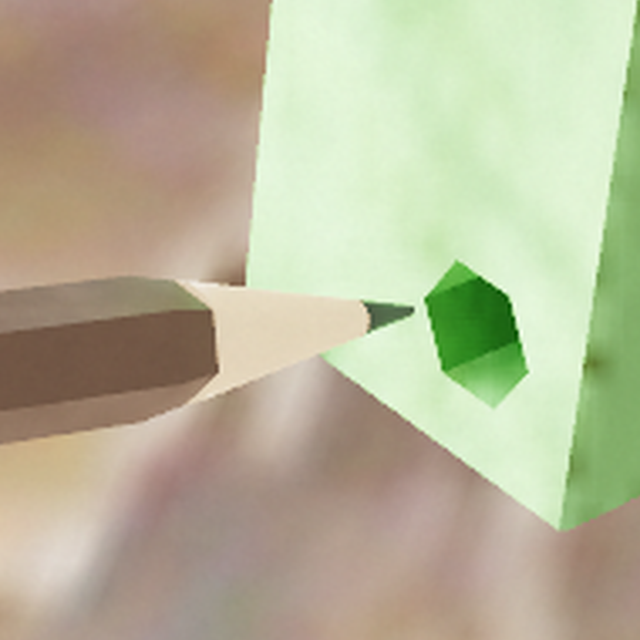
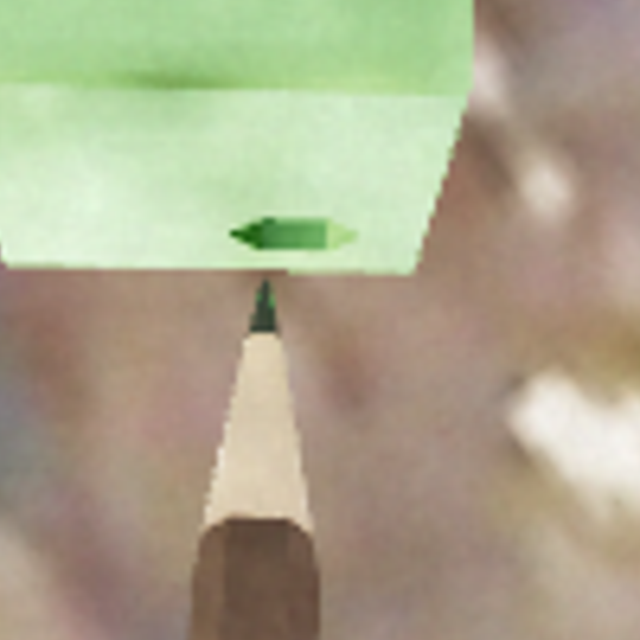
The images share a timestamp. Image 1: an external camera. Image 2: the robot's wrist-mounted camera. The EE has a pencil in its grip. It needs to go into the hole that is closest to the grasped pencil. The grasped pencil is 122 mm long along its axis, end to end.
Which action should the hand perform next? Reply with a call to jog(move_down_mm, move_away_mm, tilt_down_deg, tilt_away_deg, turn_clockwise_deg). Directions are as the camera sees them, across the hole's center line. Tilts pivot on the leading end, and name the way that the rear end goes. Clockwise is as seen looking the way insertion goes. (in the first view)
jog(2.5, 0.0, 10, 9, 0)

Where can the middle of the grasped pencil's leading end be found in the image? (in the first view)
[410, 310]

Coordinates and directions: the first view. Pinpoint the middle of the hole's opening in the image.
[475, 335]

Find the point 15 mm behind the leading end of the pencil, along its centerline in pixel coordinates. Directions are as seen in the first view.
[195, 340]

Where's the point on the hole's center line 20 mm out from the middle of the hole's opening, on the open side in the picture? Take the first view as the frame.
[180, 460]

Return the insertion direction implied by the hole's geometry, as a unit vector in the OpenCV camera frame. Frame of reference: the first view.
[0.74, -0.26, 0.62]

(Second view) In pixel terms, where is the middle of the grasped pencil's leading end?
[265, 280]

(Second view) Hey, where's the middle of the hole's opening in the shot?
[295, 235]

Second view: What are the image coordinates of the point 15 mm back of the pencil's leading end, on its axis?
[257, 516]

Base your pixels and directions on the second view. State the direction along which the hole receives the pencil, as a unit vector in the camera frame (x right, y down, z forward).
[0.01, -0.98, 0.18]

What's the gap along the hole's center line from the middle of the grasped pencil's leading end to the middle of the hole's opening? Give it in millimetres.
3 mm

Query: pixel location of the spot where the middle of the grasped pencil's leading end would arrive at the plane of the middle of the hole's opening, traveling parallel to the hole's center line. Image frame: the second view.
[266, 226]

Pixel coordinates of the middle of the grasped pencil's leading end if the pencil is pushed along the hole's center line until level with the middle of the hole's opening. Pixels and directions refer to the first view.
[456, 291]
